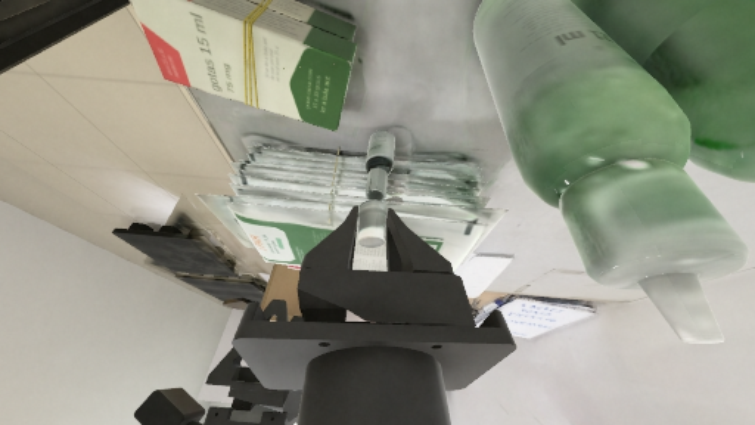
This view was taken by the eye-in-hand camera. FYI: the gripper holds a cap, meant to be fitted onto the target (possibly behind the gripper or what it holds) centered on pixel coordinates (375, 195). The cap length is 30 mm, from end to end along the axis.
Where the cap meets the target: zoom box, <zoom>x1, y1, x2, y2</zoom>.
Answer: <zoom>300, 130, 450, 280</zoom>
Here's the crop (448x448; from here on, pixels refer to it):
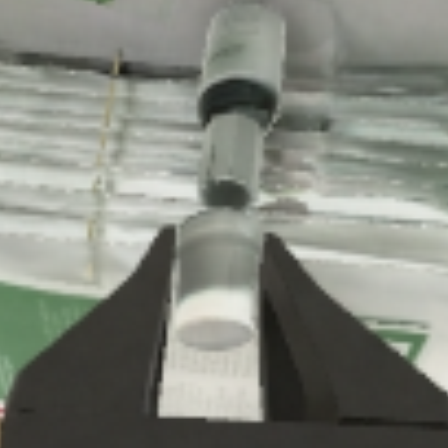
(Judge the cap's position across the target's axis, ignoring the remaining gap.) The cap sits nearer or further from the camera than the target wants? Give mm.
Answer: Nearer, 9.6 mm.
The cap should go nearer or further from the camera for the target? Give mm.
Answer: Further, 9.6 mm.
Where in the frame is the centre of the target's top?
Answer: [226, 196]
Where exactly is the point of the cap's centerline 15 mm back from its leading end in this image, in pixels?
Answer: [217, 281]
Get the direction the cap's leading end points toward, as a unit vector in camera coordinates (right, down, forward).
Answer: [0.04, -0.83, 0.55]
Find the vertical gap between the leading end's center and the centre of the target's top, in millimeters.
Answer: 18.6 mm
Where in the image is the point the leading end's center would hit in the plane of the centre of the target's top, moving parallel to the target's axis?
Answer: [227, 174]
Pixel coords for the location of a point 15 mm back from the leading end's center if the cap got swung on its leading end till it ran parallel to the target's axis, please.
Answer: [215, 281]
